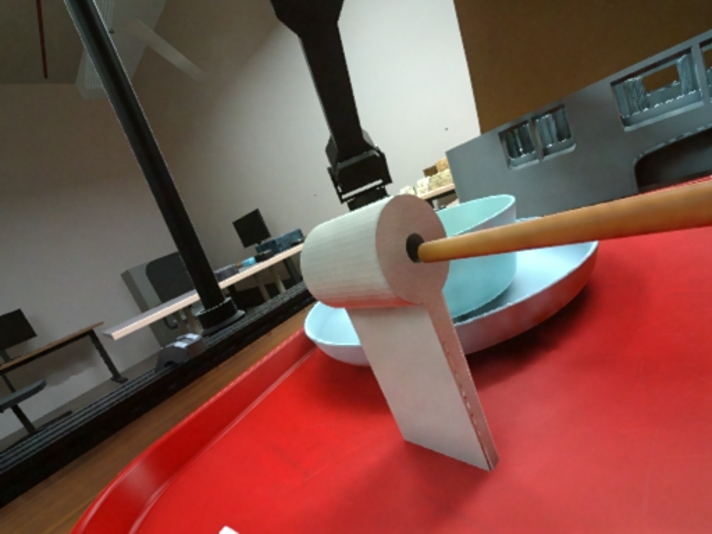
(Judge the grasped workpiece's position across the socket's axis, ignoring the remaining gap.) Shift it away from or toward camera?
Away

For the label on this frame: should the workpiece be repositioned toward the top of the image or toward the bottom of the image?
Top

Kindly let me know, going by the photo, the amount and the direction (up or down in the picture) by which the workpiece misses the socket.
Down, 1.7 mm

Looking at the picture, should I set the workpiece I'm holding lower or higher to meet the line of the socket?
higher
